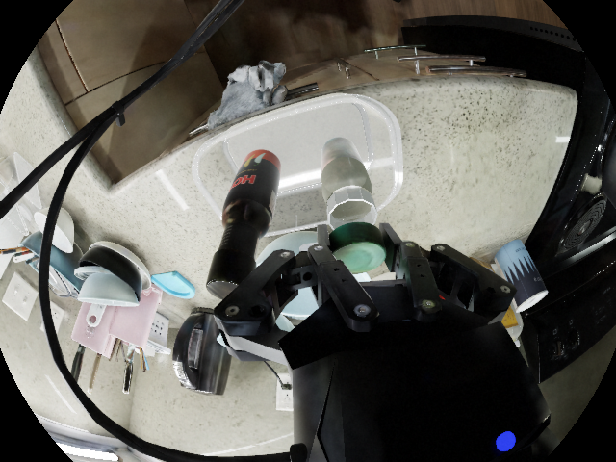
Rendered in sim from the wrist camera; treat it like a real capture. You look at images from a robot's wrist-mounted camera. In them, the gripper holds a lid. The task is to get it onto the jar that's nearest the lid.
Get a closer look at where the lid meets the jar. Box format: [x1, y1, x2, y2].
[280, 170, 400, 290]
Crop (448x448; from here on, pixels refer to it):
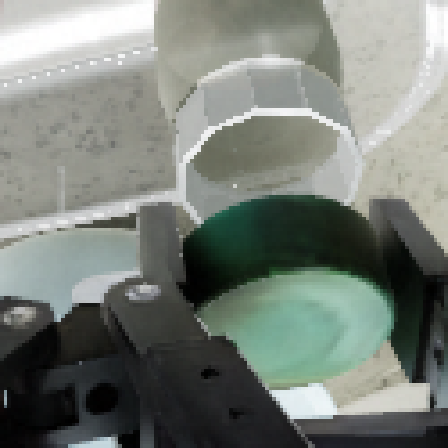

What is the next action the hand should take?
Move the lid 2.0 mm right and 13.6 mm towards the camera. Then push it straight on.
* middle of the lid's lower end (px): (275, 264)
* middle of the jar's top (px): (270, 180)
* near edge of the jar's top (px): (257, 107)
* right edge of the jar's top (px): (364, 163)
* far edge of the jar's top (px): (281, 242)
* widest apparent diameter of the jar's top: 188 px
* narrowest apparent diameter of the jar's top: 134 px
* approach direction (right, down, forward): [0.00, -0.73, 0.68]
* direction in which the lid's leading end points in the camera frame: [0.00, -0.75, 0.66]
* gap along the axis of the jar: 9.4 mm
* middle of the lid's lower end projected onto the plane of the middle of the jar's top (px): (269, 228)
